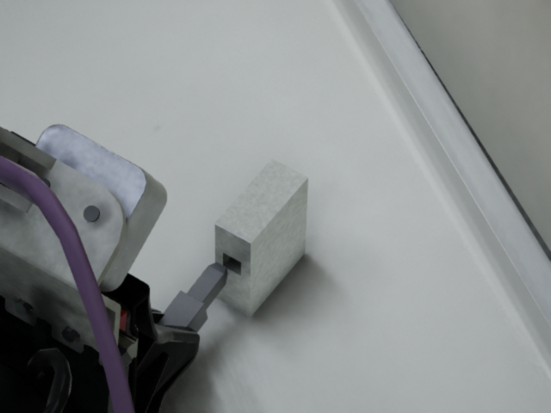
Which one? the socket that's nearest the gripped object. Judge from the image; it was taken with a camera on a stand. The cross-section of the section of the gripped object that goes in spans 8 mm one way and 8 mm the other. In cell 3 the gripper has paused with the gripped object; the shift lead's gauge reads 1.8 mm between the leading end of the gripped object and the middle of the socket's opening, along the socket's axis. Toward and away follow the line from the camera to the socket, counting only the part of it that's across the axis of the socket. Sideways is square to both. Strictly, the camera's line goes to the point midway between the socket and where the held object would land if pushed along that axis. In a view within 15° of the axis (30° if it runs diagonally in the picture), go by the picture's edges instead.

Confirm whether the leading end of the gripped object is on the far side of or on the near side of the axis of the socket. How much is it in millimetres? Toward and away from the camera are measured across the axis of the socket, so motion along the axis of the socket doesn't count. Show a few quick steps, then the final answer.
Leading end at (222, 267), socket at (232, 264)
Gap along the axis ≈ 1.8 mm
Pushed straight in, it lands at (224, 264)
Its miss has a component of 5.0 px to the far side
Scale that way ≈ 1.24 px/mm
Offset = 5.0 / 1.24 = 4.0 mm
Final answer: Far side, 4.0 mm

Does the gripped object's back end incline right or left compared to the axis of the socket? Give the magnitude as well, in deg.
Right, 4°

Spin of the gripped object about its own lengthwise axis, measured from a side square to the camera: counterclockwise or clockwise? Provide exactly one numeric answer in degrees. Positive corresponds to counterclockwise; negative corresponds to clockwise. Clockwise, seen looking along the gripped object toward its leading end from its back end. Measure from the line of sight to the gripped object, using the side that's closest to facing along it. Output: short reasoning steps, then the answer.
Across its leading end, its midline runs from (216, 264) to (228, 270)
Square to the camera, that would run from (216, 262) to (228, 272)
So it's rolled about 23° counterclockwise
Final answer: 23

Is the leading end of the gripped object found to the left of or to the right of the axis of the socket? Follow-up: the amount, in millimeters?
Left, 2.0 mm

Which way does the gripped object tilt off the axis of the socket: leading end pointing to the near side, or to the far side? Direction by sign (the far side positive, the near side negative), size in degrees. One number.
-7

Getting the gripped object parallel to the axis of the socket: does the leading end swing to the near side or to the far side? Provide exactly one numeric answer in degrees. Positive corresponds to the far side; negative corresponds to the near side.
7

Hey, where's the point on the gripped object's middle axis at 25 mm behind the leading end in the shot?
(187, 313)

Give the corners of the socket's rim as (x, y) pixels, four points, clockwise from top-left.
(222, 252), (241, 262), (241, 275), (222, 265)

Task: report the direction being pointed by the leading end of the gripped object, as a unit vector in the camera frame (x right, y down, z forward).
[0.55, -0.72, 0.42]
